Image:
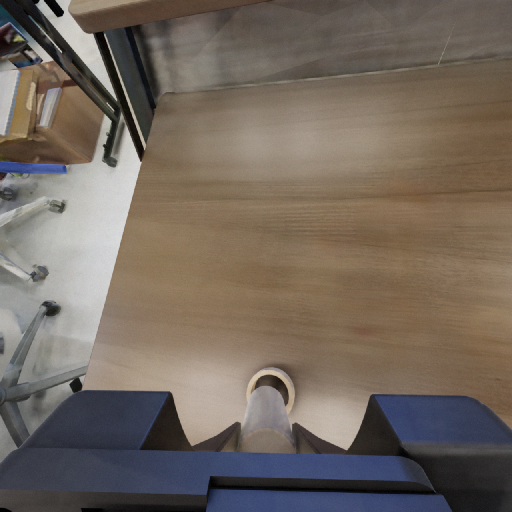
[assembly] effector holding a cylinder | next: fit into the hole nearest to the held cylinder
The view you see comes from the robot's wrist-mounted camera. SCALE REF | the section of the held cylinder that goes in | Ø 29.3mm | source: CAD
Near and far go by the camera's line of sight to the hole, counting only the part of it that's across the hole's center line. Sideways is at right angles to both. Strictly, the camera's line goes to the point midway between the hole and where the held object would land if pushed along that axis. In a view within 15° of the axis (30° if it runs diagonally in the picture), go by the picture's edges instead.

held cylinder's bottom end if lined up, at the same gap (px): (267, 399)
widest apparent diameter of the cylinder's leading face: 41 px
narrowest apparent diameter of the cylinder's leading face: 37 px

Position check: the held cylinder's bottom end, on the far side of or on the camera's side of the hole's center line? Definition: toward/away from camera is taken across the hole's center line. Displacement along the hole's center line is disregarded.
far side
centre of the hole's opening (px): (269, 395)

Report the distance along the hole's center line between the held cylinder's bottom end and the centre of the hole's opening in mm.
Can't tell exactly from this far: probably 4 to 29 mm. A closer look would help.
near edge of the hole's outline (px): (279, 378)
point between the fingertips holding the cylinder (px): (264, 429)
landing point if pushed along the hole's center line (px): (268, 401)
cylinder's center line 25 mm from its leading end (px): (266, 416)
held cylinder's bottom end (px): (266, 405)
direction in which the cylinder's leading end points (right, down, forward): [0.03, 0.27, 0.96]
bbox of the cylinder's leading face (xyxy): [247, 385, 284, 426]
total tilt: 10°
